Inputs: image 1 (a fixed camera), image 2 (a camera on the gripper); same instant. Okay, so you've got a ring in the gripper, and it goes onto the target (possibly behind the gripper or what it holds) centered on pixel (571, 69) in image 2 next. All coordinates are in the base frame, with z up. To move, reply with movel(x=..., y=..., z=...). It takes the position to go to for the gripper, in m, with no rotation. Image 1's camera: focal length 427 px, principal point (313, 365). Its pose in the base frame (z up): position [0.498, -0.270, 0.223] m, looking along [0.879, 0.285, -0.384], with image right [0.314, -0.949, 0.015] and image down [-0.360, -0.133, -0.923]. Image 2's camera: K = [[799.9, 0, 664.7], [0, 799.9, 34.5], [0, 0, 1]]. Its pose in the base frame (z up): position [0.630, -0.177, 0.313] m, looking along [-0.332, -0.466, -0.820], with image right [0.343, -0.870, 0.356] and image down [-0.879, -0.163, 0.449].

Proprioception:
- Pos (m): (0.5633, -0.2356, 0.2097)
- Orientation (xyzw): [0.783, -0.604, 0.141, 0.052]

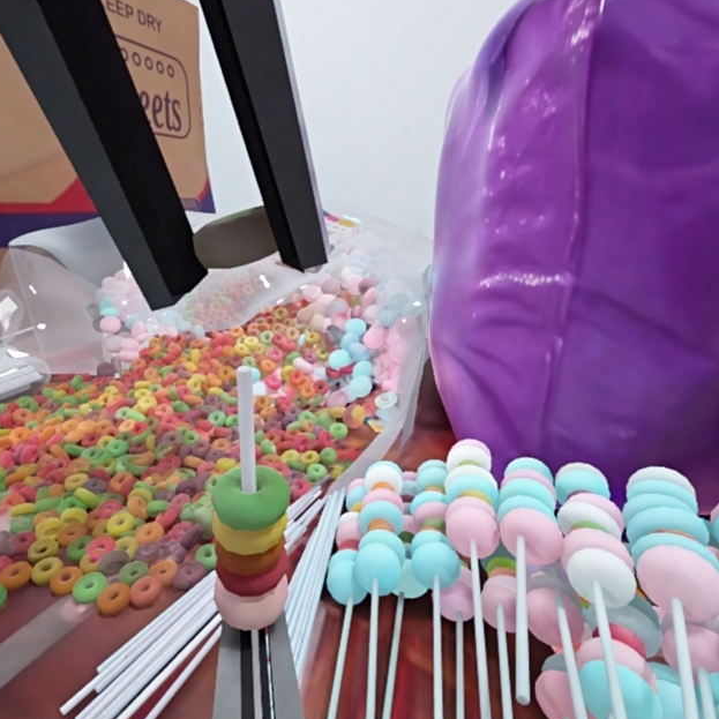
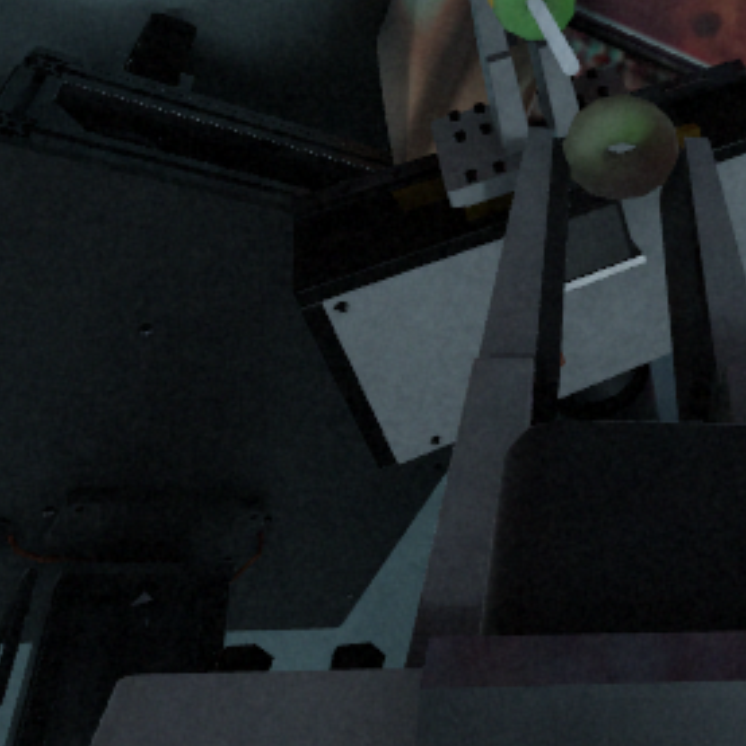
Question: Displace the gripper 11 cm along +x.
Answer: movel(x=0.6733, y=-0.2356, z=0.2097)
